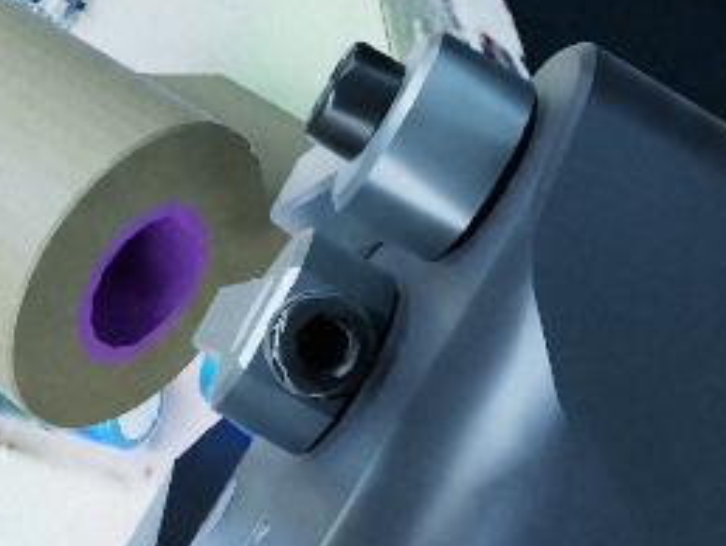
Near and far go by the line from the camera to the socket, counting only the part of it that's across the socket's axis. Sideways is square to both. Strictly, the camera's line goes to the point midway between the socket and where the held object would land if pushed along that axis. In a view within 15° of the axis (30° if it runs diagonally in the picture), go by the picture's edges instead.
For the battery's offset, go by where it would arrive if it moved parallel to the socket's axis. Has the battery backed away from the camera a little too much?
Yes
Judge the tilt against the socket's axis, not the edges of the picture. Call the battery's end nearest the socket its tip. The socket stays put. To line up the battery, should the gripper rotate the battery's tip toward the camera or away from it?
Rotate the tip 4° away from the camera.
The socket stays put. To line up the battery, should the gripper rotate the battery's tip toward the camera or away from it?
Rotate the tip 4° away from the camera.
